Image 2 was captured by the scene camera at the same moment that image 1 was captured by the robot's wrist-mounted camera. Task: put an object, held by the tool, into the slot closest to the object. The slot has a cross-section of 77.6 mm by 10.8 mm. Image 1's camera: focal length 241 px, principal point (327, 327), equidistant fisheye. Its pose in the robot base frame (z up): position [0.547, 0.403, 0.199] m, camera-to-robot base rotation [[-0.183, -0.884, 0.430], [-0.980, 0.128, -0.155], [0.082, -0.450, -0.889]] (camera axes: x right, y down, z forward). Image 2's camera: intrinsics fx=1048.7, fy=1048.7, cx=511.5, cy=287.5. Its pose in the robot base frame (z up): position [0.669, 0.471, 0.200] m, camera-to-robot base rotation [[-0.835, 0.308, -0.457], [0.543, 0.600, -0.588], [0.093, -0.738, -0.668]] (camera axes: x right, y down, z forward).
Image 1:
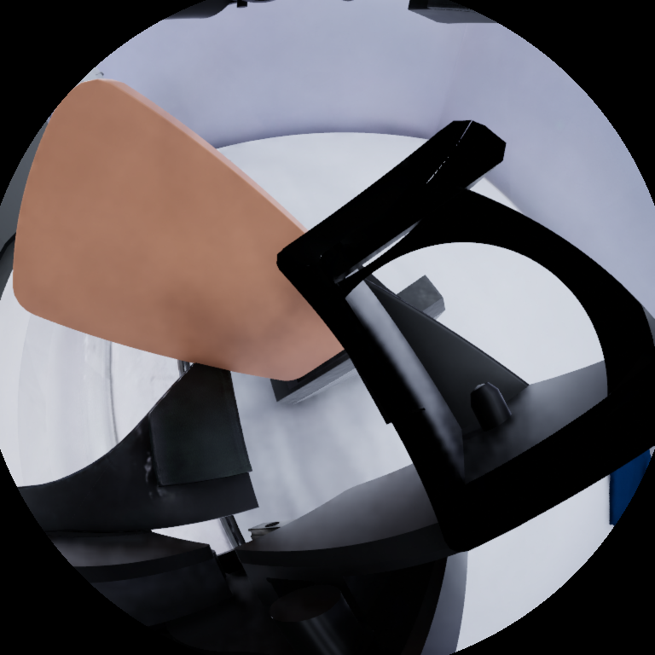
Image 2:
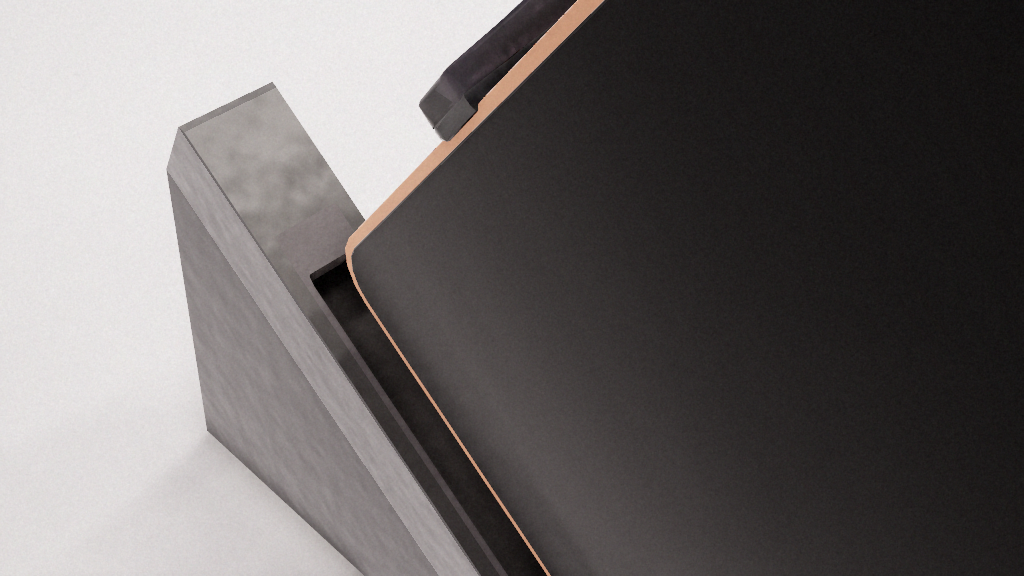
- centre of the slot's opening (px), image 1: (339, 348)
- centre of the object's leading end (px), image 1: (335, 347)
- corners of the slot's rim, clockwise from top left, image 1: (293, 369), (385, 308), (393, 322), (297, 382)
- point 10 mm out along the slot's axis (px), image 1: (331, 344)
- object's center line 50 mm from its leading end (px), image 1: (281, 324)
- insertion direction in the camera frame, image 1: [0.50, 0.29, 0.81]
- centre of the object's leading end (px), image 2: (476, 426)
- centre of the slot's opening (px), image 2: (453, 442)
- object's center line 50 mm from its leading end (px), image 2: (621, 378)
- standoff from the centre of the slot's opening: 8.1 mm
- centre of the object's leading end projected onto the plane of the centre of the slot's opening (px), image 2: (459, 432)
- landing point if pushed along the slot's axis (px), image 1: (341, 350)
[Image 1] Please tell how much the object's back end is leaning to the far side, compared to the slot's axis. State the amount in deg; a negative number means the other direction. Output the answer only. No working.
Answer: 0
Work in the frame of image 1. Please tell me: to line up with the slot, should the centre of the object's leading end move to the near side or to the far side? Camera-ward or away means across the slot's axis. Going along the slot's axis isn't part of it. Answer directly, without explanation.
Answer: far side
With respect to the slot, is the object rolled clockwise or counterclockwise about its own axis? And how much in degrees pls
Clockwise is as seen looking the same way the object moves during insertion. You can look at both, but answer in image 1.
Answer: 0 degrees
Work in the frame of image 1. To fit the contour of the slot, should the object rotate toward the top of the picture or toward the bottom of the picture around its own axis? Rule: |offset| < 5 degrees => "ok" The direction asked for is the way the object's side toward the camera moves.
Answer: ok
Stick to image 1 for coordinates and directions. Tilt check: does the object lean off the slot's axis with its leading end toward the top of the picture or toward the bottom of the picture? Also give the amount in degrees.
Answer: up, 1 degree
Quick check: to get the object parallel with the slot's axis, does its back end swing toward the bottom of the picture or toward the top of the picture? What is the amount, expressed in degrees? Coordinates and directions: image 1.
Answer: up, 1 degree
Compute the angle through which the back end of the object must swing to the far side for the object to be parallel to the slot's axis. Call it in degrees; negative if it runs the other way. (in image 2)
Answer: -1
